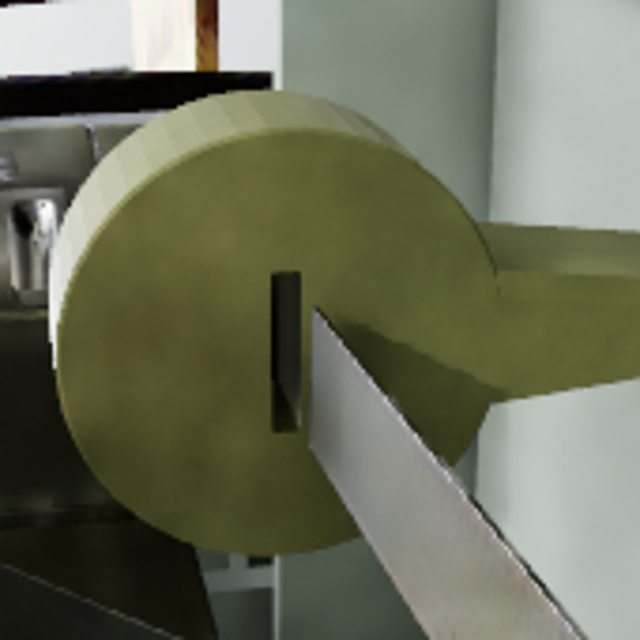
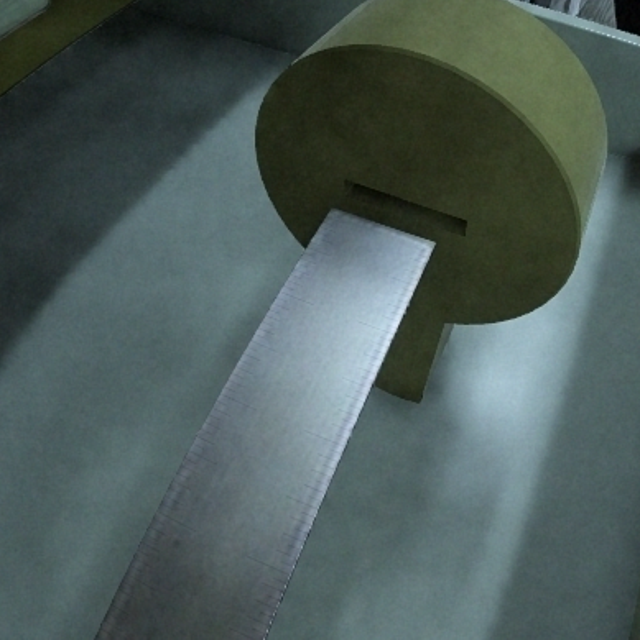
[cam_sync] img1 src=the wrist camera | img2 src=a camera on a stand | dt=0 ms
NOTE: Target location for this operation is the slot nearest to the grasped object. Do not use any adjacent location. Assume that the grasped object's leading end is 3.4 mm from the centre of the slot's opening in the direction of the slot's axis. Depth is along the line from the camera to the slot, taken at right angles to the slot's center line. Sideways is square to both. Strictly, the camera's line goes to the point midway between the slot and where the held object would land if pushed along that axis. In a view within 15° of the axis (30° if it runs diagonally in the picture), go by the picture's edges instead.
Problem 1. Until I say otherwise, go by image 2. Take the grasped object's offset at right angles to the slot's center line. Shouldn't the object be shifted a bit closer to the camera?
Yes
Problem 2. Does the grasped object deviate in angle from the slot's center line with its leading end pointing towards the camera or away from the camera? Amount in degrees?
1.5° towards
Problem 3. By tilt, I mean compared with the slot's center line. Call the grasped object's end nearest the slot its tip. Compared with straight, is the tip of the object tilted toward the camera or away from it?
The tip is tilted 1.5° toward the camera.
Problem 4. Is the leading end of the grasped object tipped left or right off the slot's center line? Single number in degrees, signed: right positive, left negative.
-2.8
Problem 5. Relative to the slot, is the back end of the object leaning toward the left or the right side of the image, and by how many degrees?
Toward the right side, 2.8 degrees
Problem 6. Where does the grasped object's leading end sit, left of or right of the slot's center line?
Left
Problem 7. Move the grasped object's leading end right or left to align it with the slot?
Right
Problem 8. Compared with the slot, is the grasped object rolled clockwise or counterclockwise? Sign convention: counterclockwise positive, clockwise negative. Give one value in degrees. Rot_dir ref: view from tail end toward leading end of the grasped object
-1.5
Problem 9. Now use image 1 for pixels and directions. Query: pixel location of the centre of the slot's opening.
[286, 353]
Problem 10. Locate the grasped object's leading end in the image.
[313, 377]
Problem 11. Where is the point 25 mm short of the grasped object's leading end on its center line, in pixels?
[350, 429]
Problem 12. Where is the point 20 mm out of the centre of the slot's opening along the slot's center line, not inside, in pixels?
[308, 397]
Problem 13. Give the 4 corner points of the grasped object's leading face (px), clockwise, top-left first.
[312, 306], [318, 305], [315, 446], [308, 446]
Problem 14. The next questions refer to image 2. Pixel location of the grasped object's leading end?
[383, 226]
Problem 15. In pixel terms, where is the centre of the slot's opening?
[403, 207]
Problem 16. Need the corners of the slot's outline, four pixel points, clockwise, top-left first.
[344, 178], [467, 220], [464, 237], [344, 195]
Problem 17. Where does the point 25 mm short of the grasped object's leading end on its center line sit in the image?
[336, 312]
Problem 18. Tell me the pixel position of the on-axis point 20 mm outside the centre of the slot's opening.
[364, 271]
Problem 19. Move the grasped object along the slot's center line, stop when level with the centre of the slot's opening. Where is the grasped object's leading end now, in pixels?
[389, 216]
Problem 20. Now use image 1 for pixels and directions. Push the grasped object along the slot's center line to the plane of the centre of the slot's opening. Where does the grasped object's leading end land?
[309, 370]
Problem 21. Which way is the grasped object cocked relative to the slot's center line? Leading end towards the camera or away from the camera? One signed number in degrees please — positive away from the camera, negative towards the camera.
0.9
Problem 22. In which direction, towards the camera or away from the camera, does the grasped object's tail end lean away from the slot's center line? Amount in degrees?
0.9° towards
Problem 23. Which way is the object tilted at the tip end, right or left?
Left
